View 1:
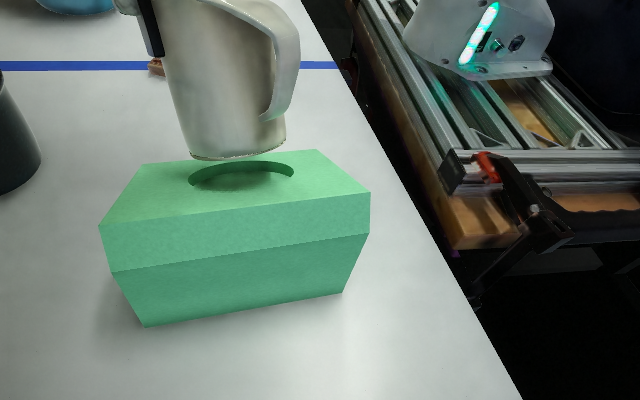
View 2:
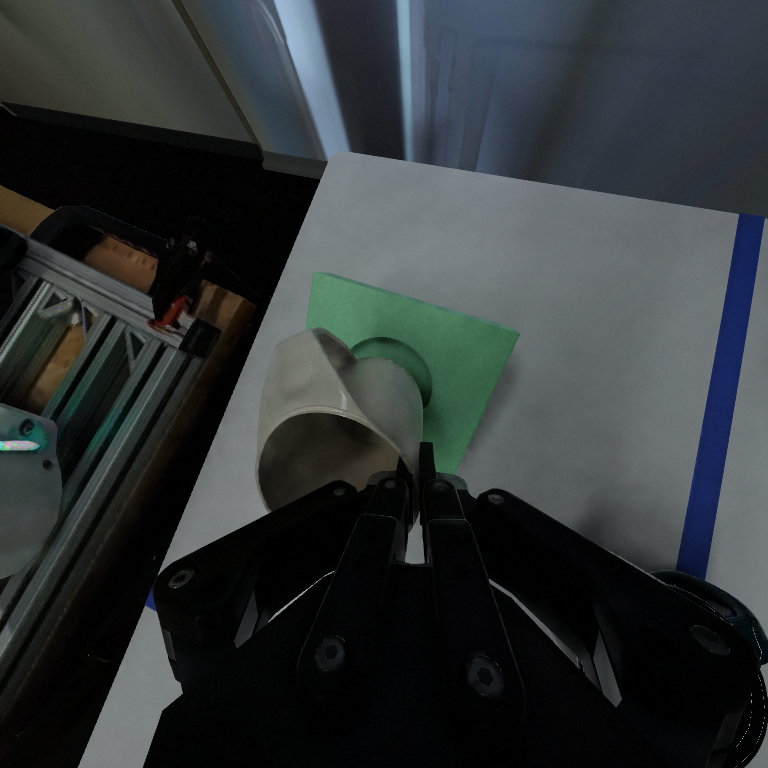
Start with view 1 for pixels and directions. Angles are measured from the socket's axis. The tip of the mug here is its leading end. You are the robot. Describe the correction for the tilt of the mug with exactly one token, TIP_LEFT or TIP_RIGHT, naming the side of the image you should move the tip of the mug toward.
TIP_LEFT
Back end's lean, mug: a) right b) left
b
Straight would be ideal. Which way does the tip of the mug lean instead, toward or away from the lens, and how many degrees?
Away from the lens, 2°
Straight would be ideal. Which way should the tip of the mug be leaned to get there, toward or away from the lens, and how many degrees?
Toward the lens, 2°
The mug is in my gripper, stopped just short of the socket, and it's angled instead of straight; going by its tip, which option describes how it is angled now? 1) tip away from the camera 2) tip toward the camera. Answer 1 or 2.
1
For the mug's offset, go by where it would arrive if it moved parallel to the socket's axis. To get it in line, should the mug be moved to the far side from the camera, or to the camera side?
To the camera side, 7.7 mm.
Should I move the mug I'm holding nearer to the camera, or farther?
I should move it nearer.
